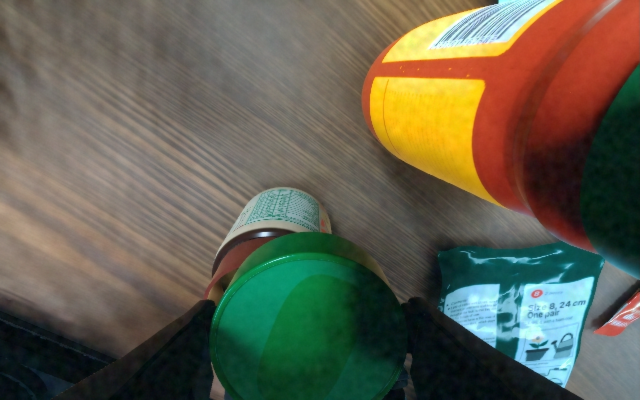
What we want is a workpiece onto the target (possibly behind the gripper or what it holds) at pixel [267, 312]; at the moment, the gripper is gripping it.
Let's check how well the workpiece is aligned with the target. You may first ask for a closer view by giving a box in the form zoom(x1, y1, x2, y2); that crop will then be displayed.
zoom(130, 30, 500, 400)
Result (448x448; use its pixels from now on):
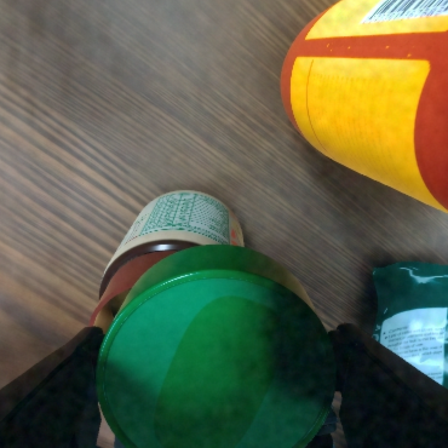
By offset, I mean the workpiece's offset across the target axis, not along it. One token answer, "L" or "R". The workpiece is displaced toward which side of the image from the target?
R
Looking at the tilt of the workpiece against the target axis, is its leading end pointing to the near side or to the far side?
Far side
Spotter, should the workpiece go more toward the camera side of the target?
No
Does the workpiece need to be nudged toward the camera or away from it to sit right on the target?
Away from it
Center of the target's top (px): (167, 342)
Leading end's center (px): (218, 339)
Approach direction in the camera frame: [-0.02, -0.40, 0.92]
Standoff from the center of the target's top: 10.5 mm
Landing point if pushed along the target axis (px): (218, 317)
